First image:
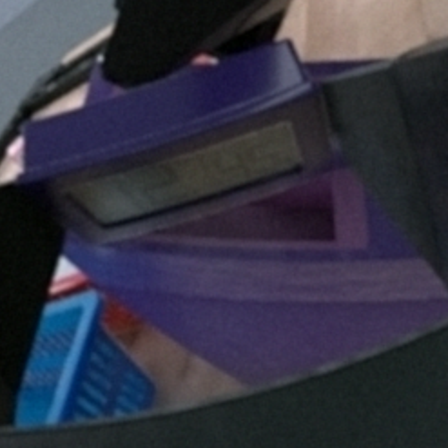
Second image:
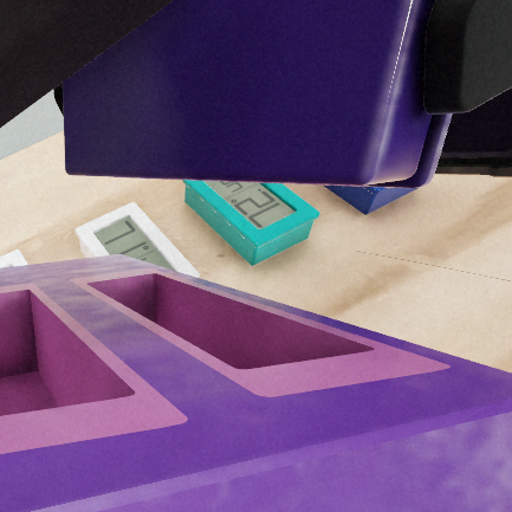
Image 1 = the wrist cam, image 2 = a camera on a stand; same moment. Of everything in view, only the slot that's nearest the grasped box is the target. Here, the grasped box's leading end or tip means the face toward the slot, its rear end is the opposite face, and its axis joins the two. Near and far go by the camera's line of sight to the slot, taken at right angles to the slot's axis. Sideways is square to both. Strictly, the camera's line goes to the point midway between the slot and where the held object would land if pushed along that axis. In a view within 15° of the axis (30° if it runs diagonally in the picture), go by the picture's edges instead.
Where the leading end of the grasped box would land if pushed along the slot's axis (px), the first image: (218, 217)
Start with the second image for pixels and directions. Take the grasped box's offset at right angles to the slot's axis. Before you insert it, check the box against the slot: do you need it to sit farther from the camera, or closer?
Closer
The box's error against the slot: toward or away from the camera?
Away
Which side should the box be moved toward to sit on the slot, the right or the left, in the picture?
left
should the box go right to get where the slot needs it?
no
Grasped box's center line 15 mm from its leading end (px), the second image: (212, 70)
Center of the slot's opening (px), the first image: (216, 206)
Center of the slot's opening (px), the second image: (183, 305)
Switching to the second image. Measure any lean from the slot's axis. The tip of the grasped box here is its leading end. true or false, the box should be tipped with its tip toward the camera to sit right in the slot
true
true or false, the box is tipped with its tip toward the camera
false
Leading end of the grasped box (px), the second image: (202, 183)
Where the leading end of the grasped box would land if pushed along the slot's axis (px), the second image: (198, 301)
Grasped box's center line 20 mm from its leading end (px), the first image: (175, 143)
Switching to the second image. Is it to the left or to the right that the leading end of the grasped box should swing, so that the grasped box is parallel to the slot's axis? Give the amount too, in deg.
3.3 degrees right
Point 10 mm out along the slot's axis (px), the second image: (185, 245)
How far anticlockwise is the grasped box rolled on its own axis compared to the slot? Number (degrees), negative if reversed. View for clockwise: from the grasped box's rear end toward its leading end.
20.2
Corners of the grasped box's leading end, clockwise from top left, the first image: (82, 191), (314, 118), (337, 171), (88, 247)
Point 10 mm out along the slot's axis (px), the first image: (209, 189)
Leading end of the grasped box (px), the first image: (203, 185)
